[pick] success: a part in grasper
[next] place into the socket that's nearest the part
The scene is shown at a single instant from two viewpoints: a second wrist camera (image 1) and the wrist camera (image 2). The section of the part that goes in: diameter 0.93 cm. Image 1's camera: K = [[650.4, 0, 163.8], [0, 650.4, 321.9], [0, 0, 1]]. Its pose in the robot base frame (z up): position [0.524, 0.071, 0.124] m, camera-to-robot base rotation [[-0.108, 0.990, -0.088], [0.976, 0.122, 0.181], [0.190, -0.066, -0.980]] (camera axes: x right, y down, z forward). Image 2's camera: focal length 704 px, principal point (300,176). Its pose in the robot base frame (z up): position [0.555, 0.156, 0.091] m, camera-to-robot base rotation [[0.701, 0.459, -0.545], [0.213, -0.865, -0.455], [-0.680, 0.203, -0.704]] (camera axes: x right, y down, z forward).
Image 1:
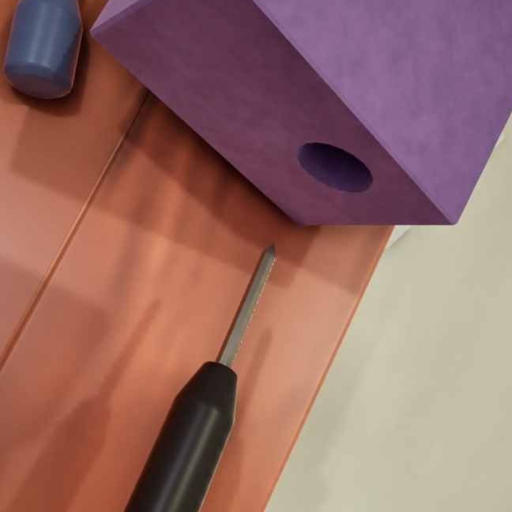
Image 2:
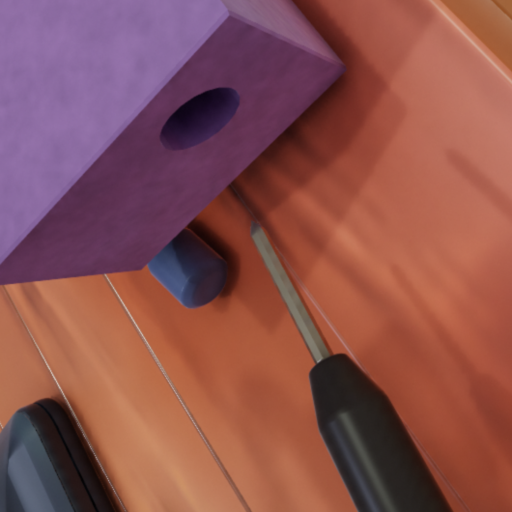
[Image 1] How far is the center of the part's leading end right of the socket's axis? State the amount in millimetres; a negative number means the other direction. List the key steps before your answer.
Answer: Leading end at (274,242), socket at (334,168)
Gap along the axis ≈ 16.0 mm
Pushed straight in, it lands at (319,157)
Its miss has a component of 17.6 px left
Scale that way ≈ 6.26 px/mm
Offset = 17.6 / 6.26 = 2.8 mm
=> -2.8

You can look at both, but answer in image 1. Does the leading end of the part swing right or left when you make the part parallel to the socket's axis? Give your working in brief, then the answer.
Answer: Leading end at (274,242)
30 mm back along its center line: (201,416)
If it were straight, that would be at (182,412)
The difference has a component of 18.3 px right
At about 6.91 px/mm, that's 18.3 / 6.91 = 2.6 mm
Its back end leans asin(2.6 / 30) = 5° that way, so its leading end points left
=> right

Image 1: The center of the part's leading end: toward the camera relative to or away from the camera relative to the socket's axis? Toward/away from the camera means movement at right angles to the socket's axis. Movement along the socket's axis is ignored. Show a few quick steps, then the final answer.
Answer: Image 1: leading end at (274,242), socket at (334,168)
Image 2: leading end at (251,220), socket at (200,119)
Let g be the gap along the axis, d the offset away from image 1's camera, and s the offset to the right in image 1
s ≈ -2.8 mm
In image 1 it looks 13.8 mm out along the axis: 0.89 g + 0.45 d + 0.01 s = 13.8
In image 2 it looks -2.3 mm across the axis (right is positive): 0.86 d + 0.5 s = -2.3
Solving: g = 16.1 mm, d = -1.0 mm
=> toward

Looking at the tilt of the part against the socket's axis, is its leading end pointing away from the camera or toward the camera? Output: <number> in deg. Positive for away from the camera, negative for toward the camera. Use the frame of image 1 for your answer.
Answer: 10

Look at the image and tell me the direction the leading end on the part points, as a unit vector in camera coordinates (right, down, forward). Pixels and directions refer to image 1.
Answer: [0.40, -0.86, 0.32]

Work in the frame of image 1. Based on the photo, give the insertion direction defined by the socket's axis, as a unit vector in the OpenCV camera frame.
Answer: [0.48, -0.86, 0.15]

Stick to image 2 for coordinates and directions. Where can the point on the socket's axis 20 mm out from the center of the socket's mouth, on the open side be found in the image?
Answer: (278,229)

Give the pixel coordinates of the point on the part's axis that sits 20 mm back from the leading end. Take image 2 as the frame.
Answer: (317,346)

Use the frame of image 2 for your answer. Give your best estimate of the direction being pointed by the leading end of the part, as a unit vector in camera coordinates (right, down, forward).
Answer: [-0.45, -0.76, 0.48]

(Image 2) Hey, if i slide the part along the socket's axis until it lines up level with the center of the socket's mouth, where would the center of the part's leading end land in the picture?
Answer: (191,133)

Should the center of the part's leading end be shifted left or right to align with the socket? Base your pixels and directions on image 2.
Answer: right

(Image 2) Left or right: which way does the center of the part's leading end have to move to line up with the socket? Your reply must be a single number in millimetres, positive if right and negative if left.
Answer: 2.3
